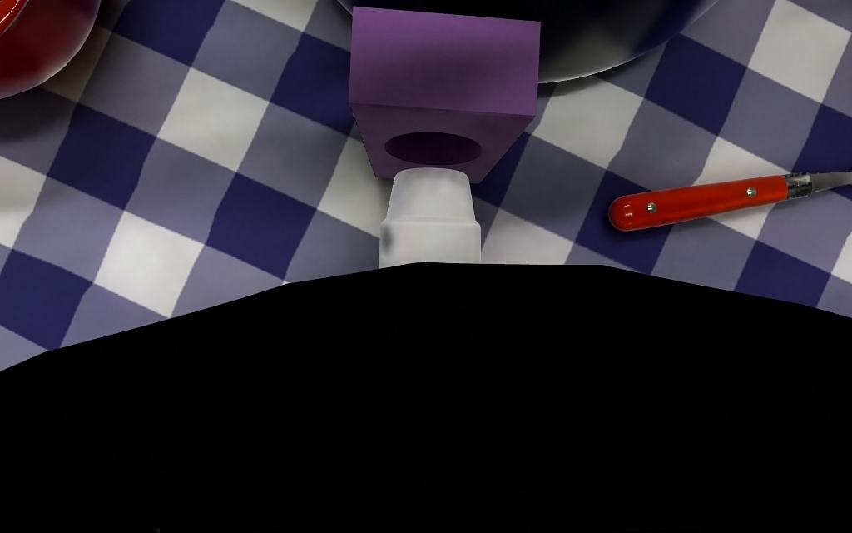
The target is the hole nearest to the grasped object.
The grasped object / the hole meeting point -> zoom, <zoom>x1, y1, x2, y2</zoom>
<zoom>340, 100, 510, 270</zoom>
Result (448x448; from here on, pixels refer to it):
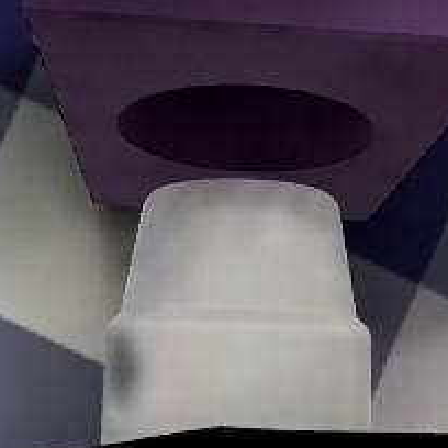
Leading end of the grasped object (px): (241, 192)
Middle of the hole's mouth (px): (245, 134)
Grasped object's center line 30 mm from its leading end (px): (236, 393)
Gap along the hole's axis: 8 mm
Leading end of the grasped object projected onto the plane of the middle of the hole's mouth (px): (243, 140)
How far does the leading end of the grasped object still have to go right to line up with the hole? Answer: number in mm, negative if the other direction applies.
0
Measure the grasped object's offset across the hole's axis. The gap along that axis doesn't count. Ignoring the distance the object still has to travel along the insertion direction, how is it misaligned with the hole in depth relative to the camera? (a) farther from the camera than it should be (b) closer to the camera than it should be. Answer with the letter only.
a
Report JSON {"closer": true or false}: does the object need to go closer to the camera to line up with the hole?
{"closer": true}
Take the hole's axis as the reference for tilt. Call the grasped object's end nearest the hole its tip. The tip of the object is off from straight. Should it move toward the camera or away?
away
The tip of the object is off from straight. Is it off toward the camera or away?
toward
